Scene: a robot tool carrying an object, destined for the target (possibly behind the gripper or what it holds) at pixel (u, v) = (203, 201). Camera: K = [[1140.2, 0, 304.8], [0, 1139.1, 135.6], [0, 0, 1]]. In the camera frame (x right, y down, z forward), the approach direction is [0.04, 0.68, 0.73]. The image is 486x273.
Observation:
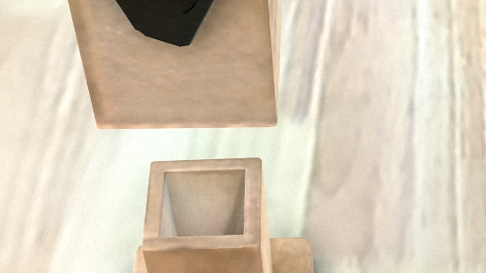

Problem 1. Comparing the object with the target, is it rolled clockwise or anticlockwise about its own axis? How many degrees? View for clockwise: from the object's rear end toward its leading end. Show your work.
Across its leading end, its midline runs from (107, 70) to (279, 67)
Matched to the target, that would run from (107, 71) to (279, 66)
So it's rolled about 1° clockwise
Answer: Clockwise, 1°

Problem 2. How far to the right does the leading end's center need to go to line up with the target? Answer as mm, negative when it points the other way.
-2.8

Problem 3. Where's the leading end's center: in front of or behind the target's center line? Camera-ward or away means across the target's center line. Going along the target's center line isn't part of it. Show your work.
Leading end at (193, 68), target at (203, 201)
Gap along the axis ≈ 33.6 mm
Pushed straight on, it lands at (206, 157)
Its miss has a component of 43.7 px away from the viewer
Scale that way ≈ 2.78 px/mm
Offset = 43.7 / 2.78 = 15.7 mm
Answer: Behind

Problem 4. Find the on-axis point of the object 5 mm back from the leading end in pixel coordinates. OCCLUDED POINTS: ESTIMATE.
(191, 54)

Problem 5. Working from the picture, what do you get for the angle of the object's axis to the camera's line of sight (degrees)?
47°

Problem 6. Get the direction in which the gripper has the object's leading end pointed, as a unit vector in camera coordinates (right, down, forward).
[0.03, 0.69, 0.73]

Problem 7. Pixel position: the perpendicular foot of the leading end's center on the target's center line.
(189, 114)

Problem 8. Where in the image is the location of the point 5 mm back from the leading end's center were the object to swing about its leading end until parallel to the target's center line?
(191, 54)
